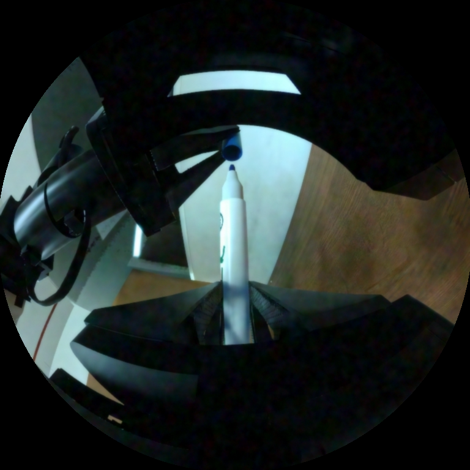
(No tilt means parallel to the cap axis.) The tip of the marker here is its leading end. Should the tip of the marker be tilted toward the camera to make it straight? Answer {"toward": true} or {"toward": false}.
{"toward": false}
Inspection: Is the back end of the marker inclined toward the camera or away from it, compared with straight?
The back end is inclined 22° away from the camera.
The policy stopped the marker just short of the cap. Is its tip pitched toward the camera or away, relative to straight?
Its tip is pitched toward the camera.
